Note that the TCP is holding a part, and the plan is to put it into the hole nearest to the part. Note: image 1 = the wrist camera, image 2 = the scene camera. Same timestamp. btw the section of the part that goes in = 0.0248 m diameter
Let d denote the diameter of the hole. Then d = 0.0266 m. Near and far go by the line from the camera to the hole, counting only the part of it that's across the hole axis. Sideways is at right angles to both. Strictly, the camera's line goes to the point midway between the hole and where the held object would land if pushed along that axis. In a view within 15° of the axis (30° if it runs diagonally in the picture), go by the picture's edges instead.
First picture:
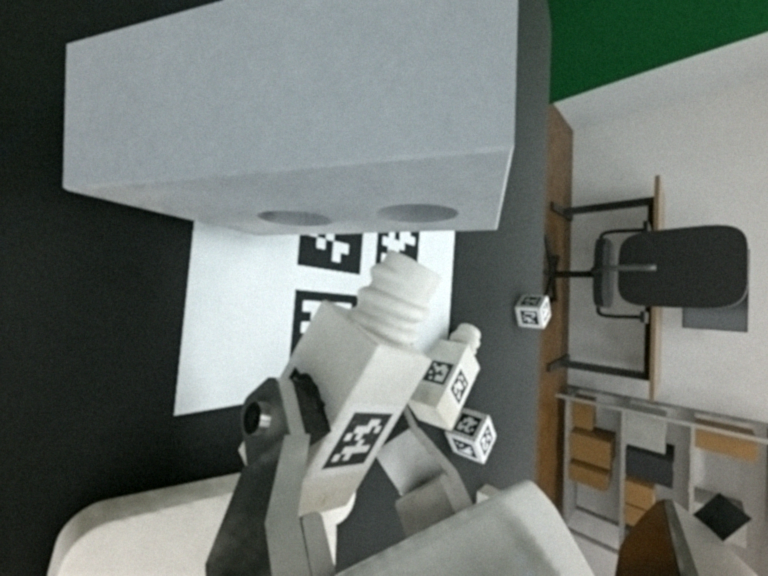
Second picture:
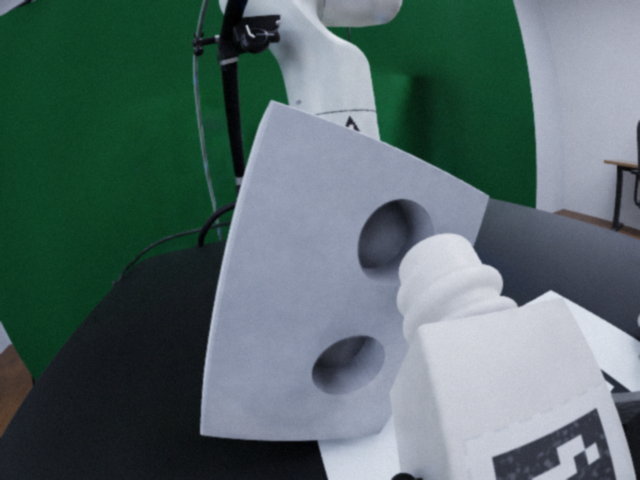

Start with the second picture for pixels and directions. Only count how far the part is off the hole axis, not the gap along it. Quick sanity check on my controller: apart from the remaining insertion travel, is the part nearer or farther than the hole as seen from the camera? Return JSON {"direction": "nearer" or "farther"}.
{"direction": "farther"}
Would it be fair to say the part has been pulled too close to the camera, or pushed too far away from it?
pushed
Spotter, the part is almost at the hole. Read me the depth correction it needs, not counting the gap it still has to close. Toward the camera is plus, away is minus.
+2 mm
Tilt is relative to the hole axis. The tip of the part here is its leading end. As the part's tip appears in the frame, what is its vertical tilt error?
Tip tilted up
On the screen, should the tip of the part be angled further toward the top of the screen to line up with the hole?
No
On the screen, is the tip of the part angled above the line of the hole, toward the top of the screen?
Yes
